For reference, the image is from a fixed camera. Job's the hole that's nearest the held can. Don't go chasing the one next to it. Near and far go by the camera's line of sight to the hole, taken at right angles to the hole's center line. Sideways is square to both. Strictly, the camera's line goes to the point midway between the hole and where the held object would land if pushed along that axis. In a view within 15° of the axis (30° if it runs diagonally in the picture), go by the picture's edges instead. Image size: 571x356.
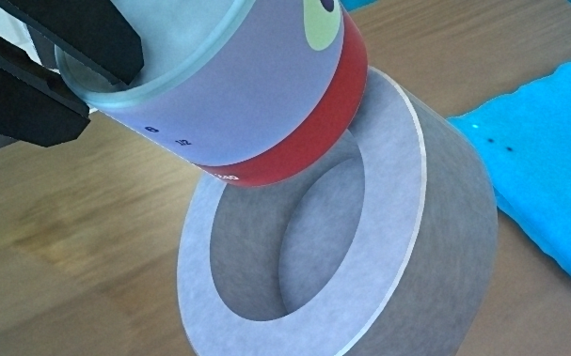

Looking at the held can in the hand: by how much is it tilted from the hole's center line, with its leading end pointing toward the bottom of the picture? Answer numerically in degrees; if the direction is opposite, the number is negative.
6

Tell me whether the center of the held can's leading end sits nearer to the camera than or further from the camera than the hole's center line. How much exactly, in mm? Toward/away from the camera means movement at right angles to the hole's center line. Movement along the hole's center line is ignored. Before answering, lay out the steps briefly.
Leading end at (272, 91), hole at (278, 213)
Gap along the axis ≈ 13.1 mm
Pushed straight in, it lands at (301, 109)
Its miss has a component of 28.9 px further from the camera
Scale that way ≈ 1.95 px/mm
Offset = 28.9 / 1.95 = 14.8 mm
Final answer: further, 14.8 mm

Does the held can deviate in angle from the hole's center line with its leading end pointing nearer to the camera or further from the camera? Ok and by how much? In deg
further, 14°

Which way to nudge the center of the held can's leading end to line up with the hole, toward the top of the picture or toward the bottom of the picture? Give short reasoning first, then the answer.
Leading end at (272, 91), hole at (278, 213)
Gap along the axis ≈ 13.1 mm
Pushed straight in, it lands at (301, 109)
Its miss has a component of 101.7 px toward the top of the picture
Scale that way ≈ 3.21 px/mm
Offset = 101.7 / 3.21 = 31.7 mm
Final answer: down

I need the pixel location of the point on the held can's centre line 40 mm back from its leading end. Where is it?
(192, 16)

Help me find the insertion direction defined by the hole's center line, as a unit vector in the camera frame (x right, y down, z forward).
[0.71, 0.35, 0.61]

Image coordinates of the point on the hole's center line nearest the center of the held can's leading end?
(246, 198)
